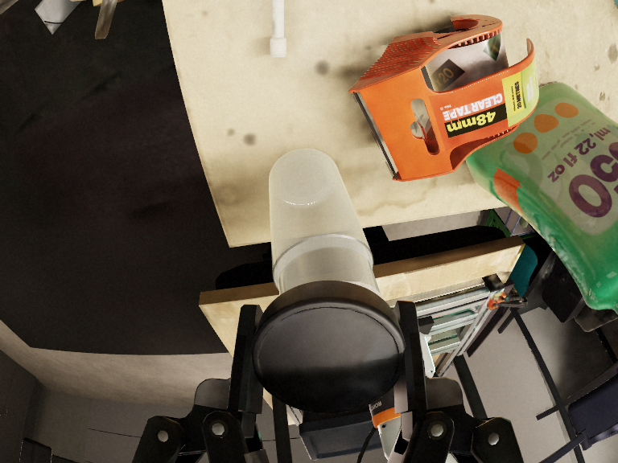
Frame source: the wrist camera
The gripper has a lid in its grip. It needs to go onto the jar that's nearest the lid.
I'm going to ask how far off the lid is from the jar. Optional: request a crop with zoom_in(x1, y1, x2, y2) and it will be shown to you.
zoom_in(210, 160, 450, 400)
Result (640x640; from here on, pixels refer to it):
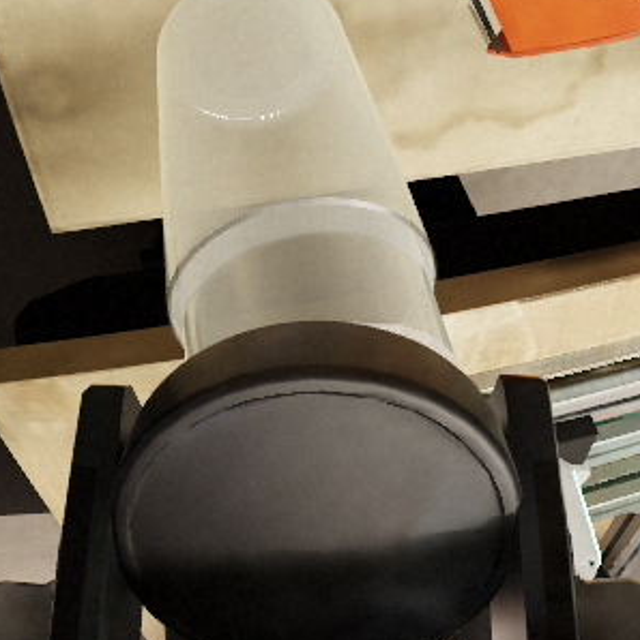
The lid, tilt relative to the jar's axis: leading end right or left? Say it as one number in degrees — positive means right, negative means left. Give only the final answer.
6
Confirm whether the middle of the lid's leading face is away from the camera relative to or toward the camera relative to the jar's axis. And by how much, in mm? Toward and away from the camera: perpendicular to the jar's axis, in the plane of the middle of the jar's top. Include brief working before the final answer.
Leading end at (316,490), jar at (327,407)
Gap along the axis ≈ 16.1 mm
Pushed straight on, it lands at (297,392)
Its miss has a component of 20.8 px toward the camera
Scale that way ≈ 3.58 px/mm
Offset = 20.8 / 3.58 = 5.8 mm
Final answer: Toward, 5.8 mm
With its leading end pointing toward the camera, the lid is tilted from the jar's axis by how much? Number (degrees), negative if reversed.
-27
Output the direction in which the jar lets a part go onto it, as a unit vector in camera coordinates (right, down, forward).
[-0.13, -0.66, 0.74]
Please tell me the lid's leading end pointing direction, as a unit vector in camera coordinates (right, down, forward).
[0.06, -0.27, 0.96]
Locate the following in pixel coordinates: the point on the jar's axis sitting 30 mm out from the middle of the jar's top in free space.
(366,594)
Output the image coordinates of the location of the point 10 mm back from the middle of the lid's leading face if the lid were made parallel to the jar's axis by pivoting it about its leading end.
(328,558)
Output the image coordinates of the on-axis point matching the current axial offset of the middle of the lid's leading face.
(347,502)
